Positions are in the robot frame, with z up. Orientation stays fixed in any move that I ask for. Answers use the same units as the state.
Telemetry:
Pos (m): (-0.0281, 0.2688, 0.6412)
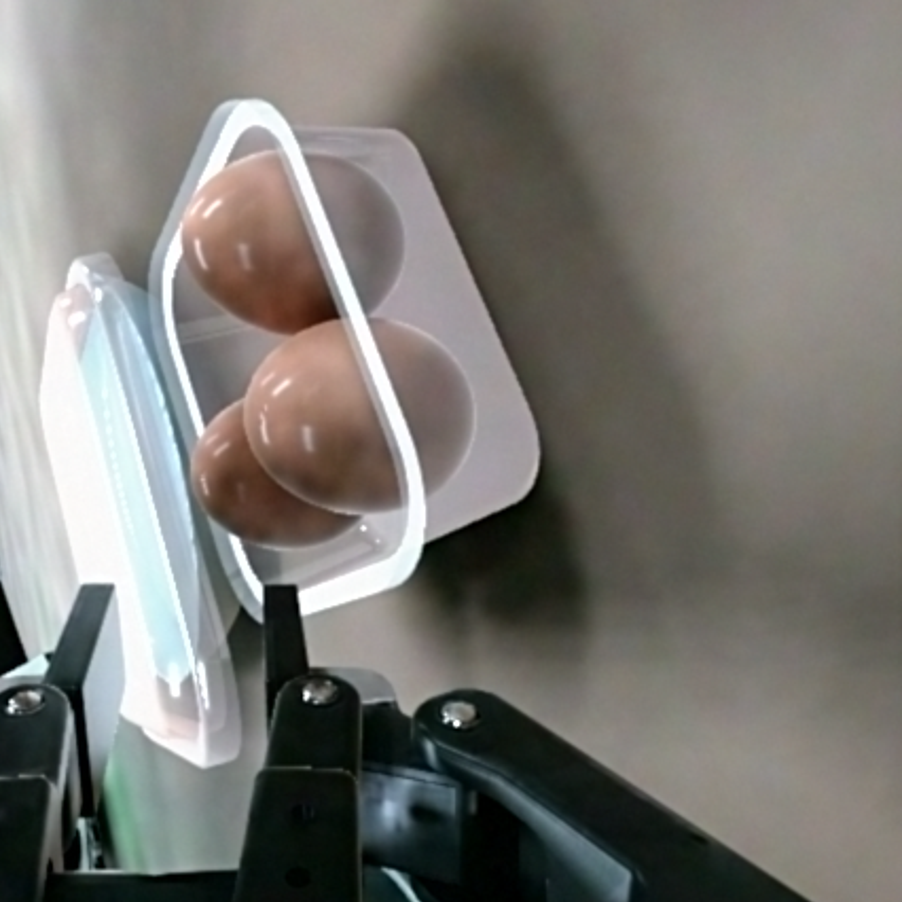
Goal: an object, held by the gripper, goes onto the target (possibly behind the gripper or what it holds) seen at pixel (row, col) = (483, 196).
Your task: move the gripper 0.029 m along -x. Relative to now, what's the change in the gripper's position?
(-0.0290, 0.0000, 0.0000)
